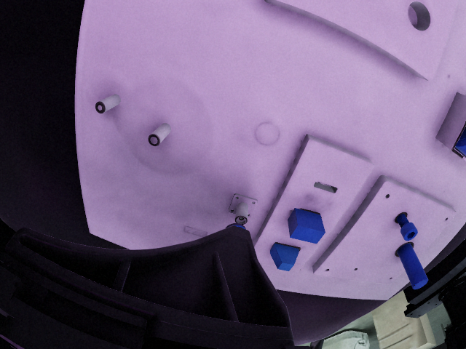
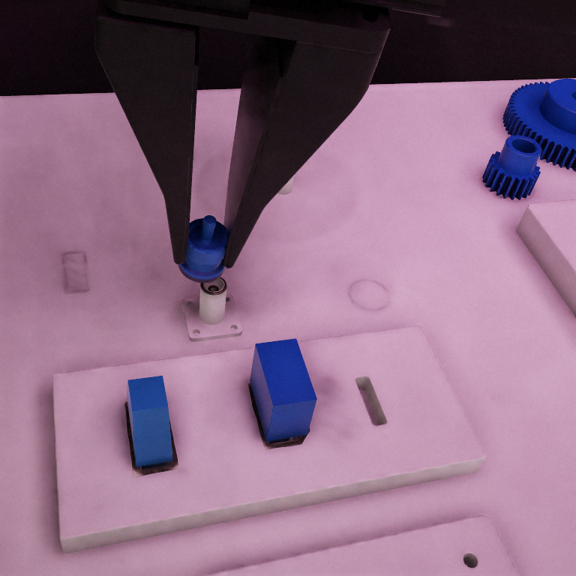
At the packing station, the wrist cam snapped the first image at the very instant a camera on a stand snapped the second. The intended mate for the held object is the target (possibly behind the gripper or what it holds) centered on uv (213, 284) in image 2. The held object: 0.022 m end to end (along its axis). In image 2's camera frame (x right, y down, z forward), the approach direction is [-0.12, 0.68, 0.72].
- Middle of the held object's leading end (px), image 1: (235,230)
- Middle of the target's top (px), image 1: (241,220)
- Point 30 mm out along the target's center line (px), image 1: (237,255)
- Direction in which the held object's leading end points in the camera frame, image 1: [-0.08, -0.52, 0.85]
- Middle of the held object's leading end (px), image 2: (201,264)
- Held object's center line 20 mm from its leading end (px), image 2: (209,224)
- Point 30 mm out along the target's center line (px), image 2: (218,211)
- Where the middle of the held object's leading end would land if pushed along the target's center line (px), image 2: (200,279)
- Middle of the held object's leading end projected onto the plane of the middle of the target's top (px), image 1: (236,223)
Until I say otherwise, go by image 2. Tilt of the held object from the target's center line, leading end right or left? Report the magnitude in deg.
Left, 5°
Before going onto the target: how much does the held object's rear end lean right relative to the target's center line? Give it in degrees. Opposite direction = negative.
5
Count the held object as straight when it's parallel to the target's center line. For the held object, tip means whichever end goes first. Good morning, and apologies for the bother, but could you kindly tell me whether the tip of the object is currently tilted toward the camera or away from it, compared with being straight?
Away
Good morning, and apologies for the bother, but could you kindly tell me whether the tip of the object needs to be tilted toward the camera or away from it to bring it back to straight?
Toward
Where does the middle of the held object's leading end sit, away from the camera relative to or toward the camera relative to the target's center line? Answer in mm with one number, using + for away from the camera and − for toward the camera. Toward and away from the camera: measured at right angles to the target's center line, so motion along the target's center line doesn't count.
1.6
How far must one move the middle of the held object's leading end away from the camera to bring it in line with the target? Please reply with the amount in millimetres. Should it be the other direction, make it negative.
-1.6
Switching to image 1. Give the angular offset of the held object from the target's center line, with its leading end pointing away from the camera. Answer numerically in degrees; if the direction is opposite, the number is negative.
1
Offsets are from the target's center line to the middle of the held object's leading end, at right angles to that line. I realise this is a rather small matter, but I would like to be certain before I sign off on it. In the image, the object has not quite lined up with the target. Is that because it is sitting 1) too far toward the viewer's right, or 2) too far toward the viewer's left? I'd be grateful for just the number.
2
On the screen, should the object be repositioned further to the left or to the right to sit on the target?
It should be repositioned further to the right.
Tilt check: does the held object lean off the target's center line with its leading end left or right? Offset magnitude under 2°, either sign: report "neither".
Left
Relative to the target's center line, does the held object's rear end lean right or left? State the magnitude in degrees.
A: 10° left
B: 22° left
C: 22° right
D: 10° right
D
